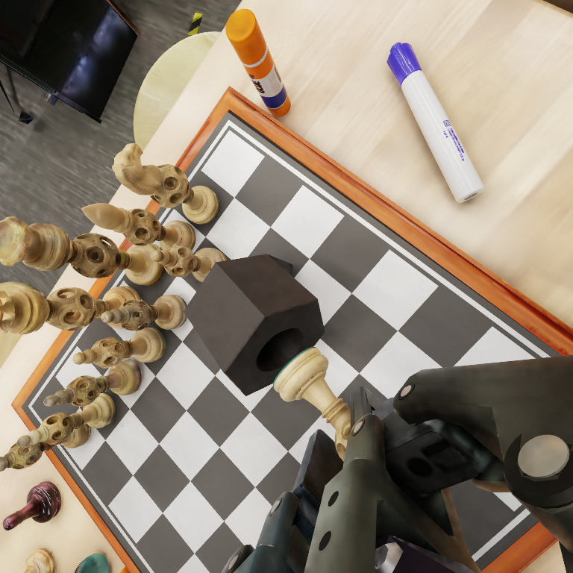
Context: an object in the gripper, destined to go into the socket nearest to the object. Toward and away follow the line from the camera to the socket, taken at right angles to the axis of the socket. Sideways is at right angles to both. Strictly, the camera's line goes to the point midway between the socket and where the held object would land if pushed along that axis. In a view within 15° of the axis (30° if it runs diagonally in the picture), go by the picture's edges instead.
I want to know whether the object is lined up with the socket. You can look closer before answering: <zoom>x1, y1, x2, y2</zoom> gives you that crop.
<zoom>250, 290, 410, 450</zoom>
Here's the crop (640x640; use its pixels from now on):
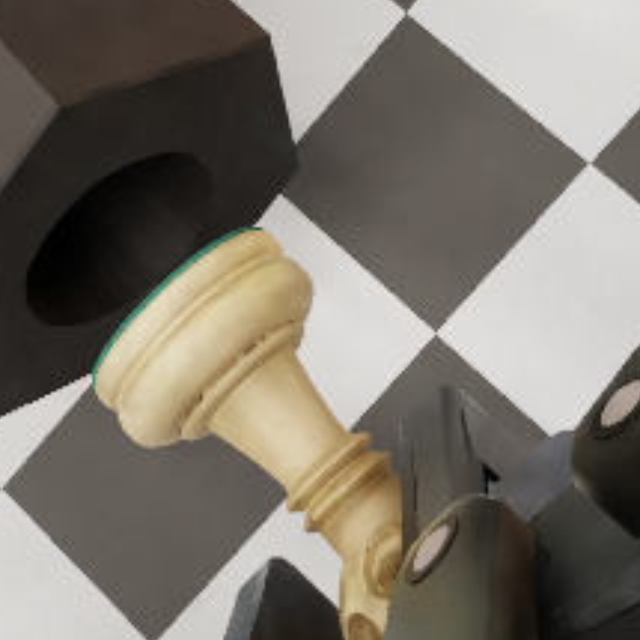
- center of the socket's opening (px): [124, 240]
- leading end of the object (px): [179, 305]
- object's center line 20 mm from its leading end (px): [297, 440]
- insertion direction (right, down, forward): [-0.59, -0.55, 0.59]
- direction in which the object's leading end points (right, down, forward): [-0.64, -0.62, 0.46]
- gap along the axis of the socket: 11.8 mm
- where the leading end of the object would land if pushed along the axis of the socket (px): [121, 238]

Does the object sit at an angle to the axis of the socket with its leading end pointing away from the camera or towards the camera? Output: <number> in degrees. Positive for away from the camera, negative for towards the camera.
-9

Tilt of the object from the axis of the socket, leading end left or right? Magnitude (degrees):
0°

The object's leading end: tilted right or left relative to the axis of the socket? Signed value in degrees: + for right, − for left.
0

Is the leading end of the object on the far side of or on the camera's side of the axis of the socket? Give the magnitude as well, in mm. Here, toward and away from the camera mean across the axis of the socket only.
0.7 mm to the camera's side

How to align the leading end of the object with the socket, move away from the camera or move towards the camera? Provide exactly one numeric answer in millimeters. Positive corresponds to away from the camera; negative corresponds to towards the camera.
0.7
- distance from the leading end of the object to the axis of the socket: 0.7 mm
